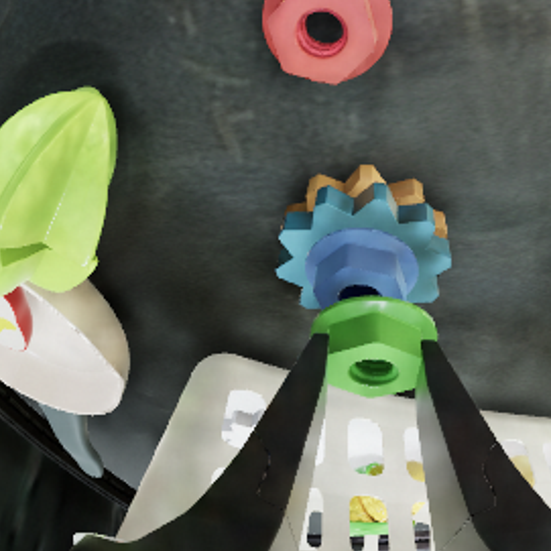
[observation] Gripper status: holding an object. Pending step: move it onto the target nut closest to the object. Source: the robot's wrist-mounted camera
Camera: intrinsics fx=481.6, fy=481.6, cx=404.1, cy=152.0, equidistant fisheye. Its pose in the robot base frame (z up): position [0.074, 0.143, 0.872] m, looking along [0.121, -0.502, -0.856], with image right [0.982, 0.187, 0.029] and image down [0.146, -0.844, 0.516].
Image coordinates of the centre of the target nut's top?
[360, 300]
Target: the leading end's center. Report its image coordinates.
[373, 335]
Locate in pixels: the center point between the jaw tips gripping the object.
[367, 347]
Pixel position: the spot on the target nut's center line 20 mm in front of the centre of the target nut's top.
[357, 358]
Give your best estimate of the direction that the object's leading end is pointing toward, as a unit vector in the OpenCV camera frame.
[-0.04, -0.52, 0.85]
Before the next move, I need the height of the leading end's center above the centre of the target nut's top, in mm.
10.4 mm
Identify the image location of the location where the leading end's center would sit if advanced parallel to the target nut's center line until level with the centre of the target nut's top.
[374, 307]
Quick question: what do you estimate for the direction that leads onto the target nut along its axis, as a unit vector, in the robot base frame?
[0.00, 0.00, -1.00]
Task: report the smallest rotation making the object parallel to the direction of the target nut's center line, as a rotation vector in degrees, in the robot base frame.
[0, -1, 0]
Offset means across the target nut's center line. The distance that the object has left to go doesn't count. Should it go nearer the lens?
Yes
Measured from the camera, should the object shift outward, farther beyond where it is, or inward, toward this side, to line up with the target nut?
Inward
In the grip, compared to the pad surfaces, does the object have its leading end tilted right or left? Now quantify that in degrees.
0 deg
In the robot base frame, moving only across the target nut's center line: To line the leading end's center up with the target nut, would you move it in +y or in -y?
+y
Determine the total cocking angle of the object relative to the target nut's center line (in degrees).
1 deg
